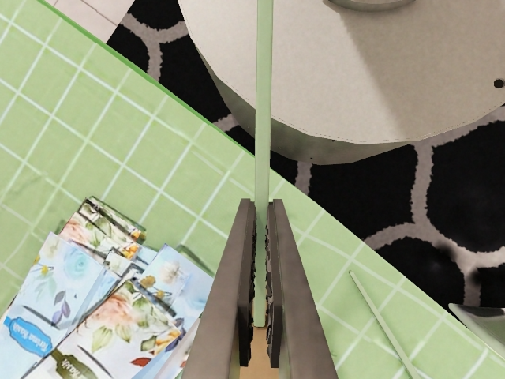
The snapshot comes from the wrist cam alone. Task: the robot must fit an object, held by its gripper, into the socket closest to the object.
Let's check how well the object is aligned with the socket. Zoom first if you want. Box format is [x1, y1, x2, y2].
[210, 279, 310, 379]
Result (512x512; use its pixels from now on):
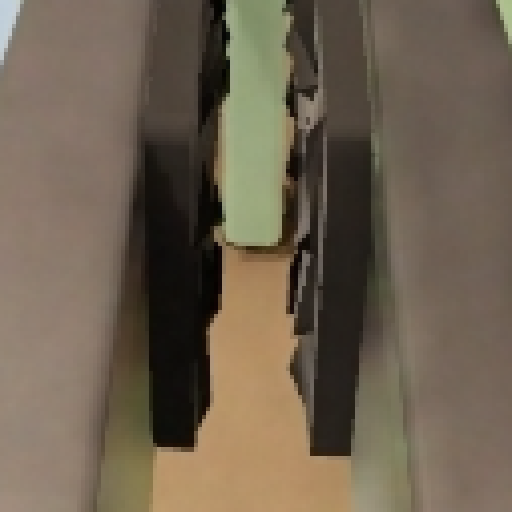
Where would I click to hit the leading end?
[252, 224]
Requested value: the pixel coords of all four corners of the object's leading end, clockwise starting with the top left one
[224, 198], [281, 200], [281, 251], [222, 249]
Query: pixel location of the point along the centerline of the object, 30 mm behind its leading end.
[255, 43]
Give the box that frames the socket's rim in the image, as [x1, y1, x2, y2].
[220, 182, 292, 248]
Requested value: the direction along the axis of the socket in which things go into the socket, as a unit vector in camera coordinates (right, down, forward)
[0.09, 0.87, 0.48]
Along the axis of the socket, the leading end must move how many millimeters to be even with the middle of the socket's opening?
3 mm
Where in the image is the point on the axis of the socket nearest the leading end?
[255, 201]
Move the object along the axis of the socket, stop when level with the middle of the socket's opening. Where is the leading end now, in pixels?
[254, 237]
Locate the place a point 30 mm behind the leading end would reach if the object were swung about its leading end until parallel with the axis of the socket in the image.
[229, 53]
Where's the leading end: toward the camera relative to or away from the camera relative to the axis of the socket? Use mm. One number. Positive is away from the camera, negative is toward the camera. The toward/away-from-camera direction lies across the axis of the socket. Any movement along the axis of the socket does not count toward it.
-3
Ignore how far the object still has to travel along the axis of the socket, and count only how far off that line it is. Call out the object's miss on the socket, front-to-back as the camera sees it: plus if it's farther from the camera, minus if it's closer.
-3 mm
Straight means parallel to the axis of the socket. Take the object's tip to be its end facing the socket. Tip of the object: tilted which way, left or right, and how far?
5° to the left
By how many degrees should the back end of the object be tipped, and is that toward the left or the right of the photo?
5°, toward the left.
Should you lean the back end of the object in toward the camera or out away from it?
toward
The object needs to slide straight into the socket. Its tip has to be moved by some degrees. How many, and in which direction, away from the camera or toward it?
2 degrees, away from the camera.
